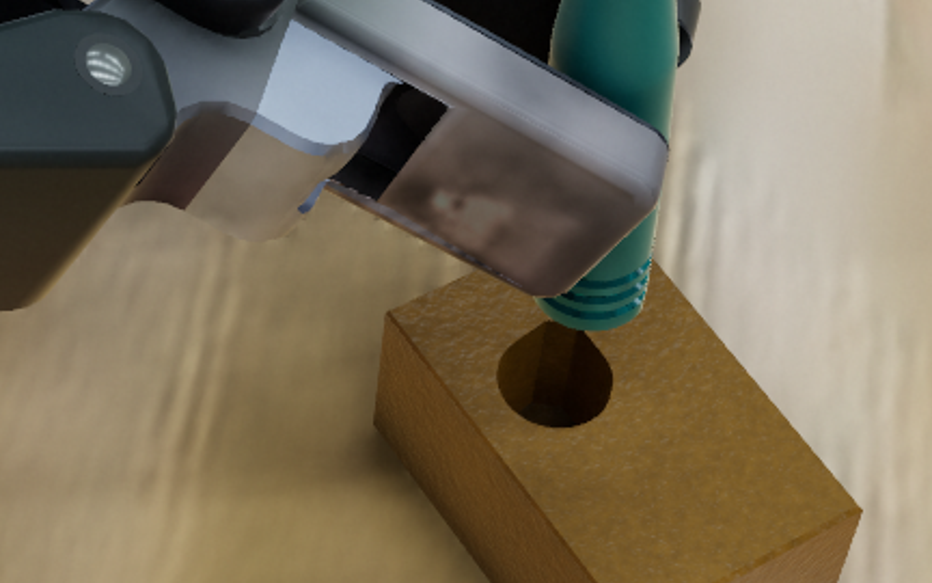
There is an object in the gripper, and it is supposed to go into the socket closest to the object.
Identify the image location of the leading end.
(590, 281)
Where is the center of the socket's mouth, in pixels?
(556, 373)
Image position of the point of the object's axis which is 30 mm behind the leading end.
(612, 78)
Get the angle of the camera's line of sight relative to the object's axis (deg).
39°
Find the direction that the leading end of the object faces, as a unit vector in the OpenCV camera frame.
[-0.06, 0.61, 0.79]
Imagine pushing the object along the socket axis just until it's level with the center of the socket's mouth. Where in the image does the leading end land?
(560, 429)
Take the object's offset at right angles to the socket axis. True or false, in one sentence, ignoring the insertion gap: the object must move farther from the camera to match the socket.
True, it must move farther from the camera.
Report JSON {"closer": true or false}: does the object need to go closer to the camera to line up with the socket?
{"closer": false}
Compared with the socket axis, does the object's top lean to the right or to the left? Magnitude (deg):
left, 3°
